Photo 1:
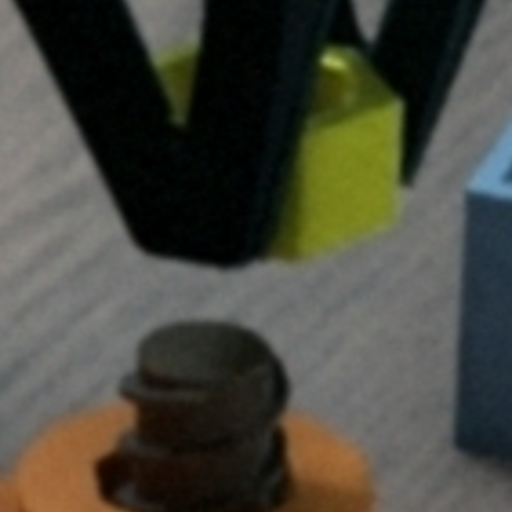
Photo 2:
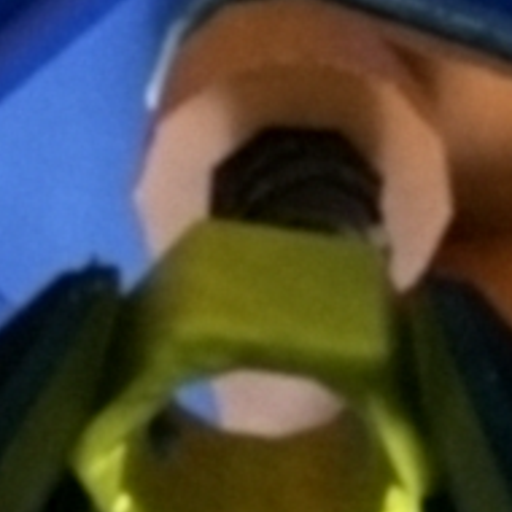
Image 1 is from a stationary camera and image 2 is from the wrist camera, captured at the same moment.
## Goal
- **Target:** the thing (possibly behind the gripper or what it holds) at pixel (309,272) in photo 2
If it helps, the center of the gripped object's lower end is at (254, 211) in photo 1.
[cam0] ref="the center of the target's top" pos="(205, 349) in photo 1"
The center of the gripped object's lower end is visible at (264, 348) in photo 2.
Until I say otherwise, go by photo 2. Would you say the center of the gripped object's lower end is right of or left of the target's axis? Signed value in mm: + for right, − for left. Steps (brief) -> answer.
Leading end at (264, 348), target at (309, 272)
Gap along the axis ≈ 16.5 mm
Pushed straight on, it lands at (262, 255)
Its miss has a component of 45.8 px left
Scale that way ≈ 8.54 px/mm
Offset = 45.8 / 8.54 = 5.4 mm
=> -5.4
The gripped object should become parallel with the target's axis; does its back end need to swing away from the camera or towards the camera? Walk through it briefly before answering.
Leading end at (264, 348)
10 mm back along its center line: (260, 423)
If it were straight, that would be at (266, 419)
The difference has a component of 3.9 px away from the camera
At about 8.6 px/mm, that's 3.9 / 8.6 = 0.5 mm
Its back end leans asin(0.5 / 10) = 3° that way, so its leading end points towards the camera
=> towards
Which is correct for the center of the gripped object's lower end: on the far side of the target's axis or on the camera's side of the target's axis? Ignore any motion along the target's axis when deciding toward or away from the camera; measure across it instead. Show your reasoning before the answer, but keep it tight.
Photo 2: leading end at (264, 348), target at (309, 272)
Photo 1: leading end at (254, 211), target at (205, 349)
Let g be the gap along the axis, d the offset away from photo 2's camera, and s the offset to the right in photo 2
s ≈ -5.4 mm
In photo 2 it looks 6.9 mm out along the axis: 0.57 g + 0.82 d + 0.03 s = 6.9
In photo 1 it looks 16.2 mm out along the axis: 0.89 g + 0.23 d - 0.4 s = 16.2
Solving: g = 16.5 mm, d = -2.9 mm
=> camera's side
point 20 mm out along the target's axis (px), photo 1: (210, 195)
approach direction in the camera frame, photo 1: [-0.03, 0.90, 0.44]
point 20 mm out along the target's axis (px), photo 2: (321, 390)
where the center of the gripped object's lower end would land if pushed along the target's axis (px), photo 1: (249, 338)
